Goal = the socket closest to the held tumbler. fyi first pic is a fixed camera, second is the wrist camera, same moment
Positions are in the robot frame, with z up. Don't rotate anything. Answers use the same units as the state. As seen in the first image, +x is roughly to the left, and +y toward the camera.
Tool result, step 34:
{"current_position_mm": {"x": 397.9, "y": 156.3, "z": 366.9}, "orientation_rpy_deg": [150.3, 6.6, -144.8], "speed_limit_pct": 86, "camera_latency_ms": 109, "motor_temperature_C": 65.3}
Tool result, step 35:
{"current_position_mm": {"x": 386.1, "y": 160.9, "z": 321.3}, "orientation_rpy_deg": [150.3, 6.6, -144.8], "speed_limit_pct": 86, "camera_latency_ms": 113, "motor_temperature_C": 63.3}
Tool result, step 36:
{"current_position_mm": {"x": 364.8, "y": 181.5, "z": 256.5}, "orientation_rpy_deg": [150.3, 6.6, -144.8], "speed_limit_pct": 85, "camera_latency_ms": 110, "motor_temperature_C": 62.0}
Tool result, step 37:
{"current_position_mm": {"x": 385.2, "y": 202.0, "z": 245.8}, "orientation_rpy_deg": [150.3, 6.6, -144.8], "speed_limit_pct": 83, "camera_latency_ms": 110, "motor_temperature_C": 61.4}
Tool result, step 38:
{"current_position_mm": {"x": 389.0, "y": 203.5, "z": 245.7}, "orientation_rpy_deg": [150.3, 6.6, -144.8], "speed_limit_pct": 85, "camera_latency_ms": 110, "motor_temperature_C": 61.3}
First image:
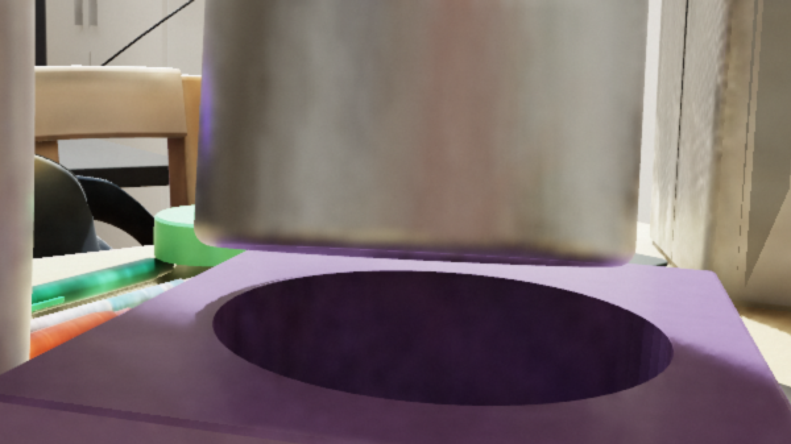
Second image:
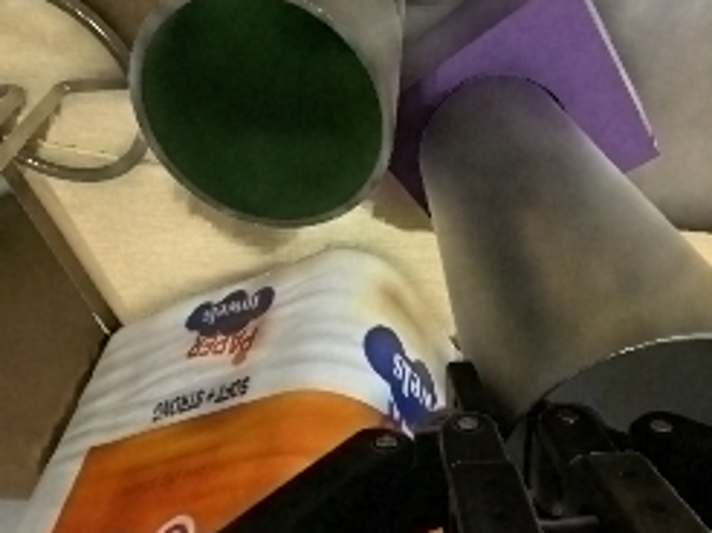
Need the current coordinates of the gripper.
{"x": 389.0, "y": 203.5, "z": 245.7}
